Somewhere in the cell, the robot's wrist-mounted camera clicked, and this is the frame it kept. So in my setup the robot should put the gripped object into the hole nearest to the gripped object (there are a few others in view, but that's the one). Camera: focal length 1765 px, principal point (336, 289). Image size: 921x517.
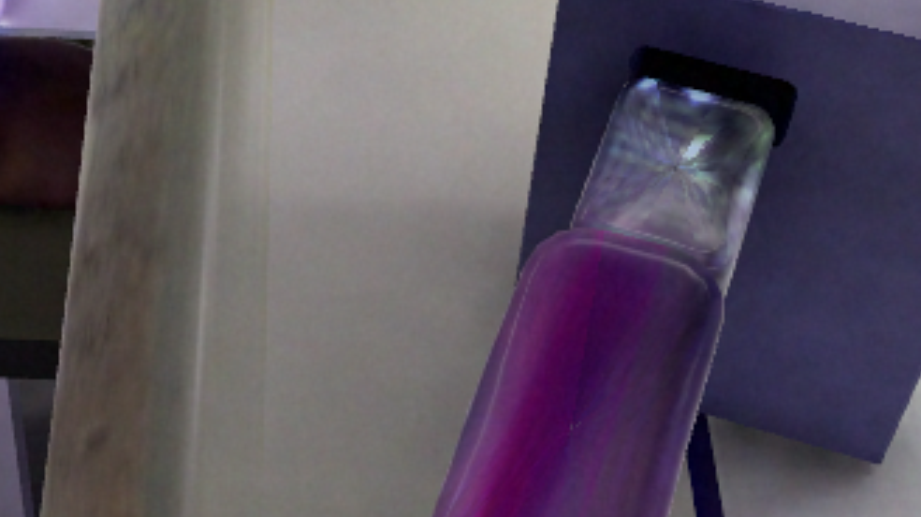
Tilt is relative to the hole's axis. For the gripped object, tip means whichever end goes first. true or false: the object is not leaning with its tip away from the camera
true

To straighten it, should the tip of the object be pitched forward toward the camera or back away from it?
The tip should be pitched back away from the camera.

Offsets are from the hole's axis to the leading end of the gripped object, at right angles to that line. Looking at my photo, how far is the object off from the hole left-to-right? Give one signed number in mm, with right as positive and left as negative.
-0.7 mm

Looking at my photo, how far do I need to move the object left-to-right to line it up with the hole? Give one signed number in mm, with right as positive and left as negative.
+0.7 mm

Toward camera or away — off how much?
1.7 mm away from the camera.
